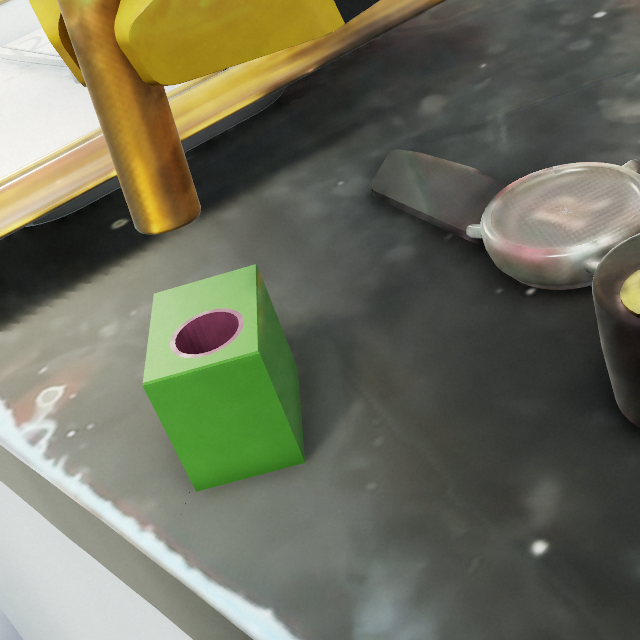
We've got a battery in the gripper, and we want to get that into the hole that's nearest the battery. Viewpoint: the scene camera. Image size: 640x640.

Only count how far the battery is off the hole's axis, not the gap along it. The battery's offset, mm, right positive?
2.3 mm

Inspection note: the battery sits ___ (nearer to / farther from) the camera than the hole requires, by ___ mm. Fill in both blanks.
Nearer to, 2.8 mm

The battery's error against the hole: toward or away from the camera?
Toward

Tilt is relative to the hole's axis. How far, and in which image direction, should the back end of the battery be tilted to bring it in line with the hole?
5° to the left

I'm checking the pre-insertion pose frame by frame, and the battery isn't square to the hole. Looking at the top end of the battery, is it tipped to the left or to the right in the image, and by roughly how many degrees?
To the right, about 5°

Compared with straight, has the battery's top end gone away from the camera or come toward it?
Away
